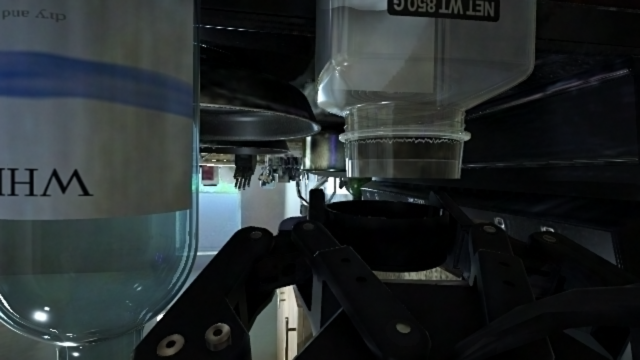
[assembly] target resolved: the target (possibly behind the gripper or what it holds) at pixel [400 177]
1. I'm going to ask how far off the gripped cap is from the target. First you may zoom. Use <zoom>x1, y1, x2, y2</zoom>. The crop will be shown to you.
<zoom>260, 70, 530, 340</zoom>
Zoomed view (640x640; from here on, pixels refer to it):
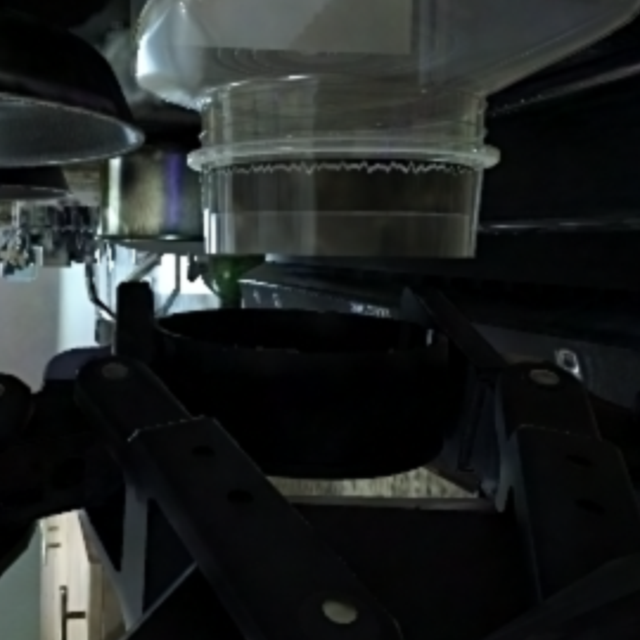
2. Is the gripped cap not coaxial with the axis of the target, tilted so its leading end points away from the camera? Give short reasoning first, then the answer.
Leading end at (293, 326)
20 mm back along its center line: (290, 430)
If it were straight, that would be at (291, 431)
The difference has a component of 1.1 px away from the camera
At about 1.24 px/mm, that's 1.1 / 1.24 = 0.9 mm
Its tail end leans asin(0.9 / 20) = 3° that way, so its leading end points toward the camera
Answer: No
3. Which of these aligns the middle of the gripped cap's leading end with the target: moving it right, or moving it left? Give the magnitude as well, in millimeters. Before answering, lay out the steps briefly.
Leading end at (293, 326), target at (334, 254)
Gap along the axis ≈ 13.8 mm
Pushed straight on, it lands at (295, 253)
Its miss has a component of 38.9 px left
Scale that way ≈ 5.44 px/mm
Offset = 38.9 / 5.44 = 7.2 mm
Answer: Right, 7.2 mm
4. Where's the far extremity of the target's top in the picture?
(331, 253)
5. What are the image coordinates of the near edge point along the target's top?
(338, 255)
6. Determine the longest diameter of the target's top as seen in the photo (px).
270 px
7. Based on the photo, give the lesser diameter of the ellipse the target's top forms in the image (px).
3 px
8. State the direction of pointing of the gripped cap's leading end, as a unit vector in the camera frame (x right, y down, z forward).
[0.02, -1.00, -0.07]
